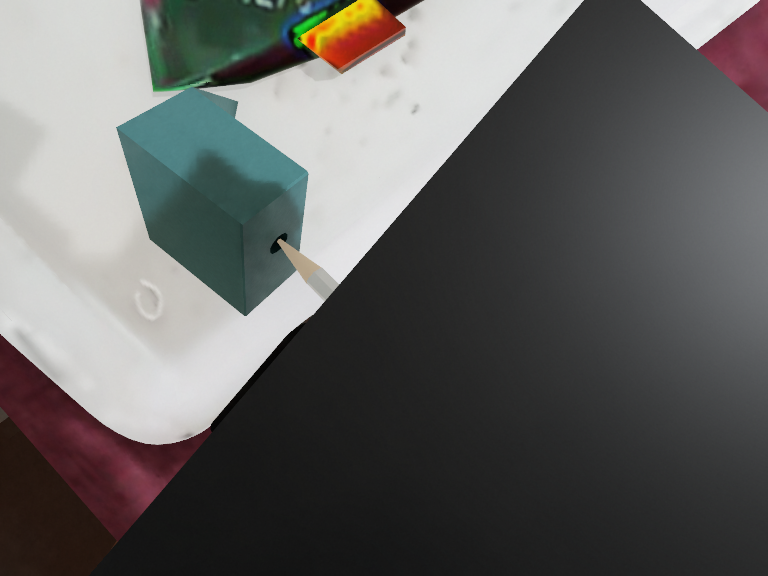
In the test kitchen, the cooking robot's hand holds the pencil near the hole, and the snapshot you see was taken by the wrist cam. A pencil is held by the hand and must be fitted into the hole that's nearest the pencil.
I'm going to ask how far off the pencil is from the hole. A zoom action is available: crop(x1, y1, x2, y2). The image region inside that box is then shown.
crop(250, 200, 350, 300)
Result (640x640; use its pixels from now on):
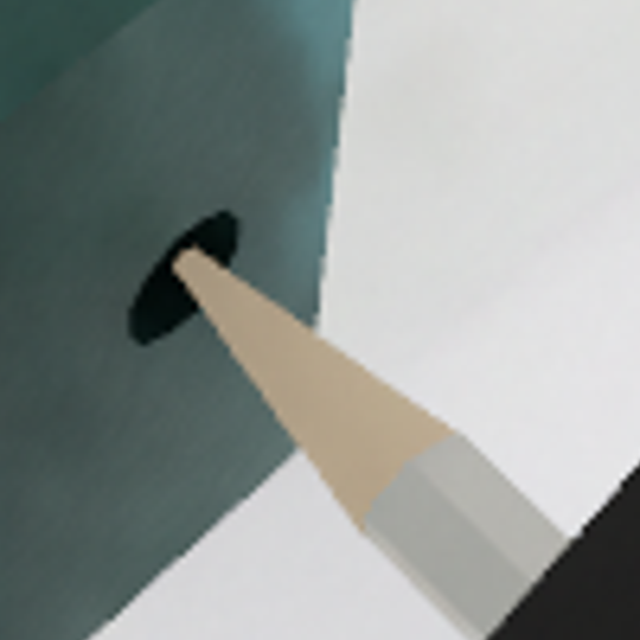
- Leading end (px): (185, 258)
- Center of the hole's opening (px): (185, 278)
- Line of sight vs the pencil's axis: 68°
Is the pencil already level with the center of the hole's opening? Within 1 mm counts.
Yes
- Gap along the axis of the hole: 0.2 mm
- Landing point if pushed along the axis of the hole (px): (182, 256)
